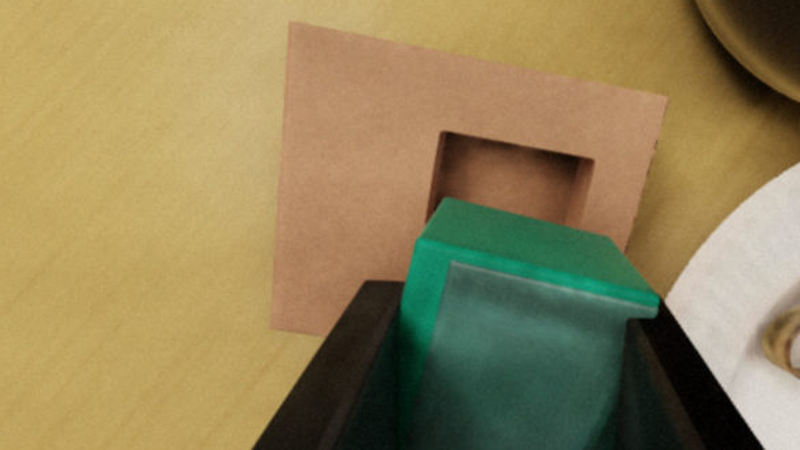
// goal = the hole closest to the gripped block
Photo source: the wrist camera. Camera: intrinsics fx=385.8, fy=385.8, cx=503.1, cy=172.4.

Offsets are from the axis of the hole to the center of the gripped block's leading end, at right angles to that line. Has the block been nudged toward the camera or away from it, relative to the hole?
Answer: Away from it
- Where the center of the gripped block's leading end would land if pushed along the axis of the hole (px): [504, 257]

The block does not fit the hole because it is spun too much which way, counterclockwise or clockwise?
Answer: clockwise

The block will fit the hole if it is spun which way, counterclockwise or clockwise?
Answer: counterclockwise
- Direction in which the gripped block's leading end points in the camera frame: [0.00, -0.16, 0.99]
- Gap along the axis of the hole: 18 mm
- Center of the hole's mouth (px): [503, 221]
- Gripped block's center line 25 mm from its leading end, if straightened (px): [510, 397]
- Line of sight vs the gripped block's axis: 27 degrees
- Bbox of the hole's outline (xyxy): [416, 129, 597, 303]
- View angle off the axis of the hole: 21 degrees

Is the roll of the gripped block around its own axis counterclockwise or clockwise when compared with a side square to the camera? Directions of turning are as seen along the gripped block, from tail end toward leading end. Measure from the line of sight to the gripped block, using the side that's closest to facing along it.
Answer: Clockwise

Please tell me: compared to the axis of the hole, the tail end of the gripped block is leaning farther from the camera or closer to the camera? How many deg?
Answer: Closer, 4 degrees

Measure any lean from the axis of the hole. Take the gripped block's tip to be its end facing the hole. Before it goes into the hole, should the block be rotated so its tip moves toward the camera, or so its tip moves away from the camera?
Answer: It should be rotated so its tip moves toward the camera.
